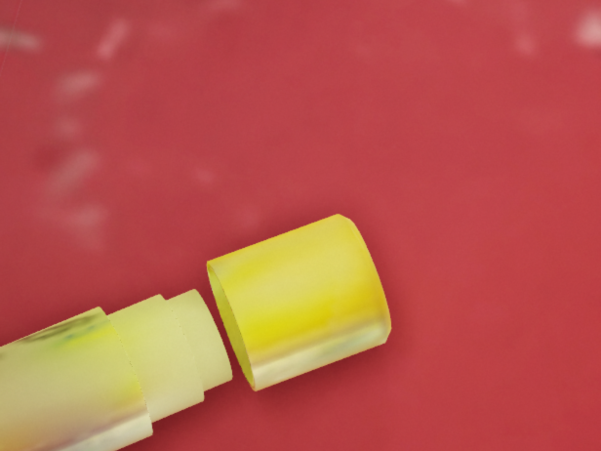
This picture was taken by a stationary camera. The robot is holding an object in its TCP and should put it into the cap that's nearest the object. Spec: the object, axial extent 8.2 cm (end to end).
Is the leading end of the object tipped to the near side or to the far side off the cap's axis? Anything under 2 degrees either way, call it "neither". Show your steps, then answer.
If it were straight, the object would be seen about 85° from end-on
It's seen about 82° from end-on
Its tail end leans 85 - 82 = 3° to the near side, so its leading end points to the far side
=> far side

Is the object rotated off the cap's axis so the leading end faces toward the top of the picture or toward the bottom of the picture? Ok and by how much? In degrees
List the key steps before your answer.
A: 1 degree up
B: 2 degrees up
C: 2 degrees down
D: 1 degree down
Leading end at (212, 334)
30 mm back along its center line: (52, 401)
If it were straight, that would be at (49, 394)
The difference has a component of 7.2 px toward the bottom of the picture
At about 5.8 px/mm, that's 7.2 / 5.8 = 1.2 mm
Its tail end leans asin(1.2 / 30) = 2° that way, so its leading end points toward the top of the picture
=> B

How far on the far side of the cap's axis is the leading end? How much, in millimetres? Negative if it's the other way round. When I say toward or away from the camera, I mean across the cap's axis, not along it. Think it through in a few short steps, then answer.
Leading end at (212, 334), cap at (231, 326)
Gap along the axis ≈ 3.3 mm
Pushed straight in, it lands at (230, 327)
Its miss has a component of 1.3 px to the far side
Scale that way ≈ 0.56 px/mm
Offset = 1.3 / 0.56 = 2.3 mm
=> +2.3
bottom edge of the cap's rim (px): (252, 383)
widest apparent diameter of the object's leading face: 98 px
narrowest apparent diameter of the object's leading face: 13 px
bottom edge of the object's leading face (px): (231, 379)
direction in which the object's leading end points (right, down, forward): [0.90, -0.37, 0.23]
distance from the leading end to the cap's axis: 2.3 mm
